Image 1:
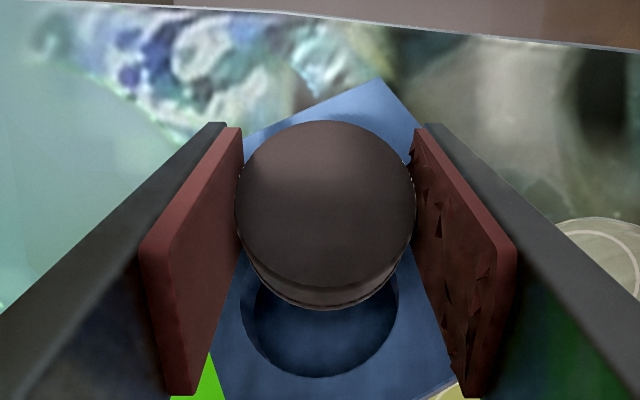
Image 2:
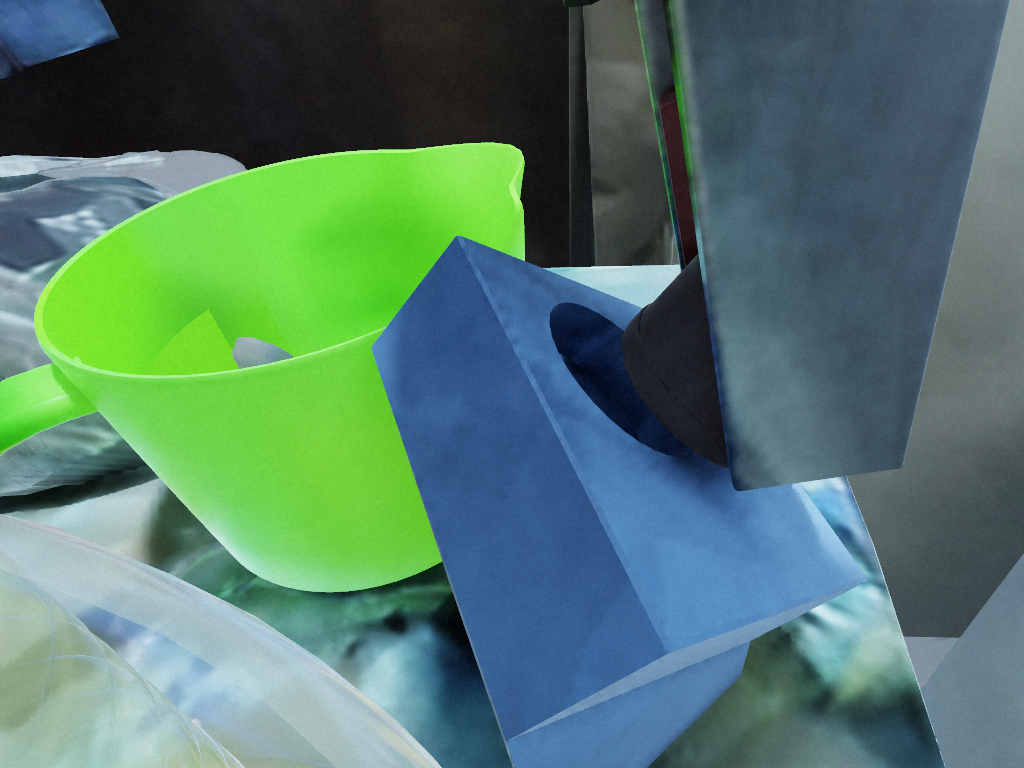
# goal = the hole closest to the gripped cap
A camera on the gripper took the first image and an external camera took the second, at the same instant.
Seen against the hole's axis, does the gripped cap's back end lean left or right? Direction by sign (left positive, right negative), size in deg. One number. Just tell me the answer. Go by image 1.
-4

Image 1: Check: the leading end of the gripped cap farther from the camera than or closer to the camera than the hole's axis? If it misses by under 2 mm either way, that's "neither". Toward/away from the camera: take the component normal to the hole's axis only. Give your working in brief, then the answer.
Image 1: leading end at (324, 231), hole at (318, 292)
Image 2: leading end at (697, 389), hole at (624, 374)
Let g be the gap along the axis, d the offset away from image 1's camera, and s the offset to the right in image 1
s ≈ 5.0 mm
In image 1 it looks 11.4 mm out along the axis: 0.33 g + 0.94 d - 0.08 s = 11.4
In image 2 it looks 7.6 mm out along the axis: 0.93 g + 0.28 d - 0.23 s = 7.6
Solving: g = 6.3 mm, d = 10.3 mm
Answer: farther

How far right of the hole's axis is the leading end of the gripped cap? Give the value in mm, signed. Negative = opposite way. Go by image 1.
5.0

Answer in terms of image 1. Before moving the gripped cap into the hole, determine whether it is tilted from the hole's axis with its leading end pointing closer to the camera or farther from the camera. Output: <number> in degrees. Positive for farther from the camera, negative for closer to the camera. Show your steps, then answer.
Leading end at (324, 231)
20 mm back along its center line: (325, 195)
If it were straight, that would be at (311, 181)
The difference has a component of 16.1 px closer to the camera
At about 4.9 px/mm, that's 16.1 / 4.9 = 3.3 mm
Its back end leans asin(3.3 / 20) = 9° that way, so its leading end points farther from the camera
Answer: 9
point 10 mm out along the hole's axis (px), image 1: (311, 276)
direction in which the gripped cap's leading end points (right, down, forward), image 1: [0.00, 0.38, 0.93]
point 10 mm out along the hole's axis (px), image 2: (666, 337)
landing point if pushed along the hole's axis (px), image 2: (671, 410)
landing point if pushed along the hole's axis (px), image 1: (327, 243)
